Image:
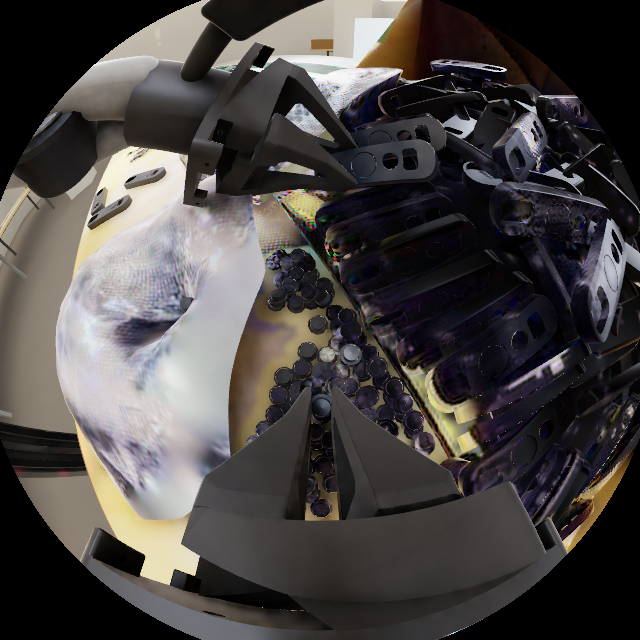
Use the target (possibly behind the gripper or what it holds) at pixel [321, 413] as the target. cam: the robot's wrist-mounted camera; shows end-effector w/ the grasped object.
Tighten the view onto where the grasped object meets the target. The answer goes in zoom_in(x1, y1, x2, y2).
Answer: zoom_in(250, 350, 350, 450)
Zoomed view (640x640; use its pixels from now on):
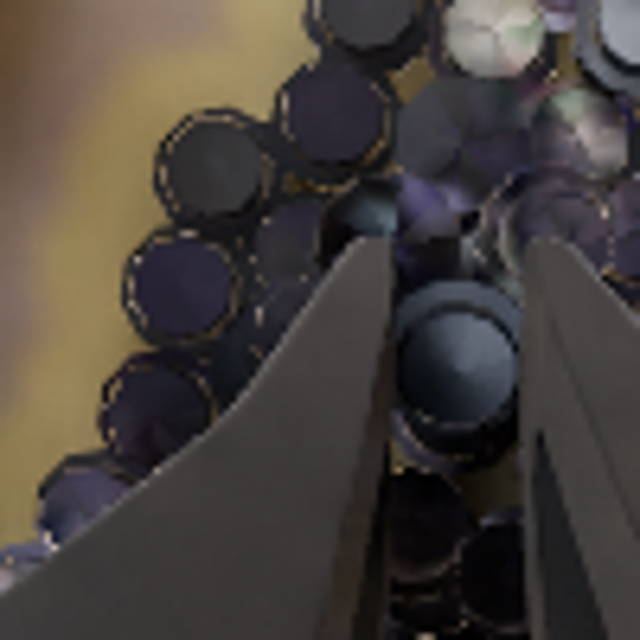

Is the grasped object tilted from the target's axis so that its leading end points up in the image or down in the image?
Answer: Up

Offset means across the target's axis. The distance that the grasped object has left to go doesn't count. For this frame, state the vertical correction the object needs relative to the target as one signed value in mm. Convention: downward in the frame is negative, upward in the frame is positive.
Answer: -4 mm

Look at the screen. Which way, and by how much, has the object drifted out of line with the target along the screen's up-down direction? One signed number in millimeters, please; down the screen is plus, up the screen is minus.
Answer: -4 mm

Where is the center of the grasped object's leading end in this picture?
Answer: (455, 355)

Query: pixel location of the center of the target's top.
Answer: (455, 406)

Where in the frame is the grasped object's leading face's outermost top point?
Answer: (456, 277)

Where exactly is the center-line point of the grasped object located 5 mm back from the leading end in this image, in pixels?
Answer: (457, 370)

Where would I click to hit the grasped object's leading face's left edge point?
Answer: (374, 356)

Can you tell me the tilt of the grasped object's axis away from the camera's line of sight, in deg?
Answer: 14

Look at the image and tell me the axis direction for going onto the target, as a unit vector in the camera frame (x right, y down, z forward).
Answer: [0.01, 0.39, 0.92]

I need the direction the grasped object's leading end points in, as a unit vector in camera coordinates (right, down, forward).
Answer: [-0.03, 0.13, 0.99]

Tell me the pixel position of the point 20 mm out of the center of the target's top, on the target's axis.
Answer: (453, 405)

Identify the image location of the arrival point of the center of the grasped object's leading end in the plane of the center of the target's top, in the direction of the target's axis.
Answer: (456, 359)

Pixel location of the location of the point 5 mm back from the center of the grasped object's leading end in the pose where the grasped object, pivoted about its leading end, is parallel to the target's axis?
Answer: (455, 353)

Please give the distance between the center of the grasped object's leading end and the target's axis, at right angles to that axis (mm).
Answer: 4
